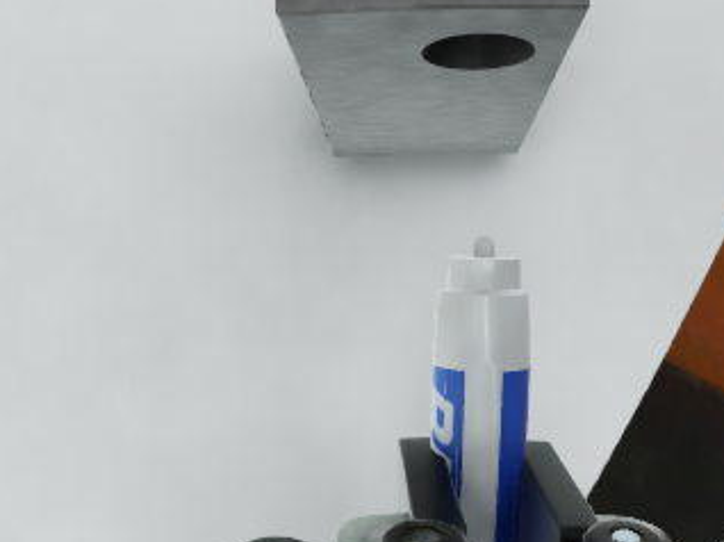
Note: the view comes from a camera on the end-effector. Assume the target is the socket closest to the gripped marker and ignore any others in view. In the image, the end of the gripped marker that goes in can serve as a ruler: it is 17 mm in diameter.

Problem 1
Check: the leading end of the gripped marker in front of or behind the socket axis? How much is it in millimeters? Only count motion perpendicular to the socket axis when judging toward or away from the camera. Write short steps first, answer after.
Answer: Leading end at [484, 235], socket at [478, 52]
Gap along the axis ≈ 28.9 mm
Pushed straight in, it lands at [476, 73]
Its miss has a component of 21.2 px away from the viewer
Scale that way ≈ 1.82 px/mm
Offset = 21.2 / 1.82 = 11.6 mm
Answer: 11.6 mm behind
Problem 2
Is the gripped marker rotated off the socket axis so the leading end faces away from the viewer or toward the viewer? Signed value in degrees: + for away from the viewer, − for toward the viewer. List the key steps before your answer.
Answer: If it were straight, the gripped marker would be seen about 82° from end-on
It's seen about 91° from end-on
Its tail end leans 91 - 82 = 9° away from the viewer, so its leading end points toward the viewer
Answer: -9
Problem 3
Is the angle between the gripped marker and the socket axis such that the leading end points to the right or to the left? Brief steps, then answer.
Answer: Leading end at [484, 235]
50 mm back along its center line: [475, 518]
If it were straight, that would be at [489, 528]
The difference has a component of 14.5 px to the left
At about 5.67 px/mm, that's 14.5 / 5.67 = 2.6 mm
Its tail end leans asin(2.6 / 50) = 3° that way, so its leading end points to the right
Answer: Right
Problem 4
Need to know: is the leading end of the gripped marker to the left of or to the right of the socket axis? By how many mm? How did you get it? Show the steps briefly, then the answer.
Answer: Leading end at [484, 235], socket at [478, 52]
Gap along the axis ≈ 28.9 mm
Pushed straight in, it lands at [476, 73]
Its miss has a component of 2.9 px to the left
Scale that way ≈ 5.93 px/mm
Offset = 2.9 / 5.93 = 0.5 mm
Answer: 0.5 mm left
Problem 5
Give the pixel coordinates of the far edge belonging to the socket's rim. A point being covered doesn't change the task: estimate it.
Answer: [479, 69]
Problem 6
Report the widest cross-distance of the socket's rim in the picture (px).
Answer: 114
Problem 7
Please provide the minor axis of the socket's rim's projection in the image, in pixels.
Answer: 36
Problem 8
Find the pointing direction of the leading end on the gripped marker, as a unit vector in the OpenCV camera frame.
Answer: [0.00, -0.98, -0.20]
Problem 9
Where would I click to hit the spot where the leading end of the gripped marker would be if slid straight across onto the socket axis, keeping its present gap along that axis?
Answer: [487, 226]
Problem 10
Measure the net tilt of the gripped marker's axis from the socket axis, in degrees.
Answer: 9
